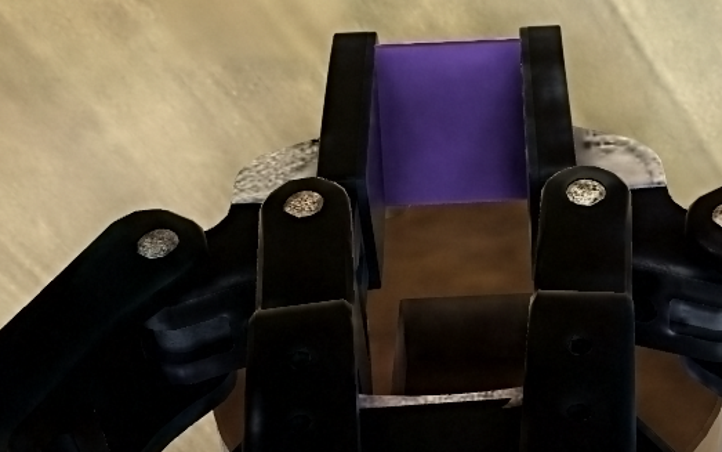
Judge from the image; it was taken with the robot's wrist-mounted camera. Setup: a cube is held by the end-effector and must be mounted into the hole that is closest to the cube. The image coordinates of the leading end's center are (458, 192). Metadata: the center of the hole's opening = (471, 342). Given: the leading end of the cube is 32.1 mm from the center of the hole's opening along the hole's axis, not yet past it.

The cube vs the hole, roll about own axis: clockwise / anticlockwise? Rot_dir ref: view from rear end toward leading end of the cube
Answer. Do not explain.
Anticlockwise
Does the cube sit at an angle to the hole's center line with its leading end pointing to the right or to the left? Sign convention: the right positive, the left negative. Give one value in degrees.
-2
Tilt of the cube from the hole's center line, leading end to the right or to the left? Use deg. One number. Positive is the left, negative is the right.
2
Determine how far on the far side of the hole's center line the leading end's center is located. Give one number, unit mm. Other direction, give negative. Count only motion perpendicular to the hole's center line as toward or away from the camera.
-0.2
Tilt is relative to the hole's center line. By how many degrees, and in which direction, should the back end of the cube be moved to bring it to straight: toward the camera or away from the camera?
25°, toward the camera
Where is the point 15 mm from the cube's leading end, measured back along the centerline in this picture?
(453, 103)
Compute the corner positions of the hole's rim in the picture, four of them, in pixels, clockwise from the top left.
(400, 299), (544, 292), (550, 390), (389, 398)
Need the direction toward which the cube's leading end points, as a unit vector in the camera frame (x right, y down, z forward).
[0.04, 1.00, 0.07]
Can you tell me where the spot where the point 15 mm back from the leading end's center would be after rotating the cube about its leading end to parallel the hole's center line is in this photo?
(451, 115)
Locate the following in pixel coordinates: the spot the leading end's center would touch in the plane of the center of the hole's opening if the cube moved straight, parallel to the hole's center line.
(470, 343)
